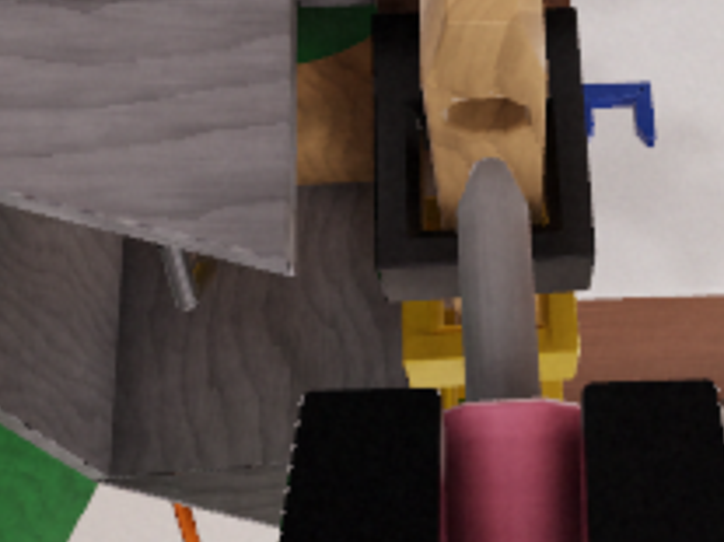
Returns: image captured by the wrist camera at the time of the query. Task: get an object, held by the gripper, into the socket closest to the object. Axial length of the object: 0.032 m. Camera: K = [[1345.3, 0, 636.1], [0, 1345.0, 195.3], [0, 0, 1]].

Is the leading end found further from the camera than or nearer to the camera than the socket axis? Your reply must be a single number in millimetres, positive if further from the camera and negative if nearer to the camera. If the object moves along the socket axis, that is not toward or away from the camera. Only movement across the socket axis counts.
-4.0
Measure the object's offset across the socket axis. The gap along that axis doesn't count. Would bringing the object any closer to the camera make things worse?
Yes
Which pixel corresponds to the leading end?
x=489, y=161
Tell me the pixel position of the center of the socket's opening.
x=486, y=117
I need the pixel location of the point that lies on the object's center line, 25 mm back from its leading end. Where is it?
x=509, y=512
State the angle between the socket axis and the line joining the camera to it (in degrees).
65 degrees
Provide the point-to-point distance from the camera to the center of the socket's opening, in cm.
10.3 cm
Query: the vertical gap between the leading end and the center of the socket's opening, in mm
5.4 mm
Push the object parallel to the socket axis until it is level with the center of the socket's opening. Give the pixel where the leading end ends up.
x=486, y=94
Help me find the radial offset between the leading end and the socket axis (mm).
4.0 mm
